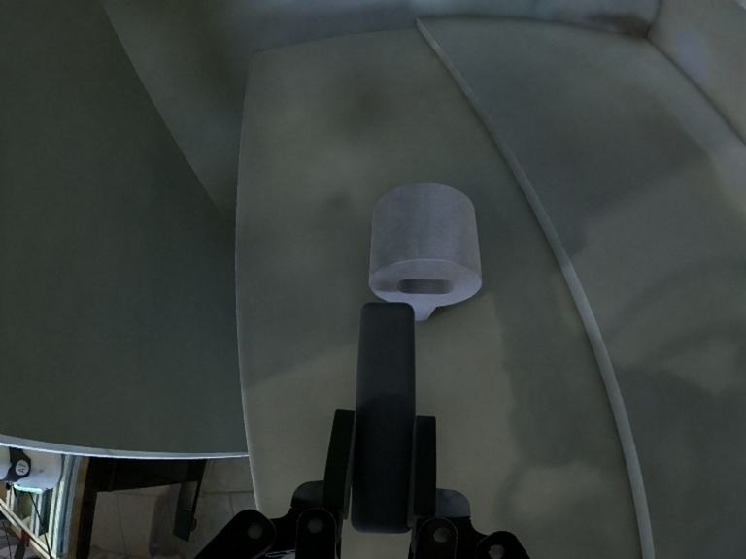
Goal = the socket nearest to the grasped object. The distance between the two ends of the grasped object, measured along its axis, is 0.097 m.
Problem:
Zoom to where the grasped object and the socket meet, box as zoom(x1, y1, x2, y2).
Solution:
zoom(230, 240, 490, 500)
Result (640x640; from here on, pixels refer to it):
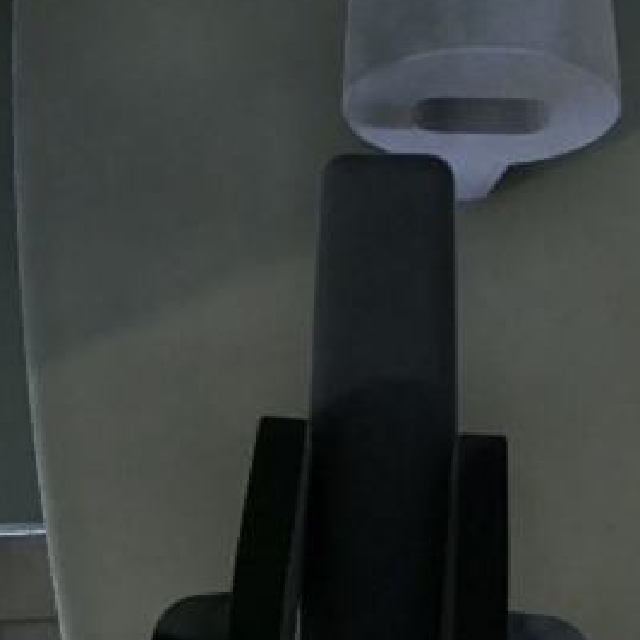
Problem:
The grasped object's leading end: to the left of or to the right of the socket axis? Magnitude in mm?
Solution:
17 mm left
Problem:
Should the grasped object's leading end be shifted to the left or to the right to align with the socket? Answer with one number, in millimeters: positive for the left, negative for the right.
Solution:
-17
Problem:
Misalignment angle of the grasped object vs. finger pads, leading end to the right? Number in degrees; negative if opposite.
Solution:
-3
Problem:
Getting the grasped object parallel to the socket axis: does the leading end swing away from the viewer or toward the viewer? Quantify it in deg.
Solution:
4 degrees toward
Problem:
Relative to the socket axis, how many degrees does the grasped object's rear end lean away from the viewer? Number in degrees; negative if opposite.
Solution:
-4
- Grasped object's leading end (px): (387, 160)
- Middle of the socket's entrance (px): (482, 116)
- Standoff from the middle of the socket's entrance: 9 mm
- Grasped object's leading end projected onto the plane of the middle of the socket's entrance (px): (389, 114)
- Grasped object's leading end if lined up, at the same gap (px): (482, 162)
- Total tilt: 4 degrees
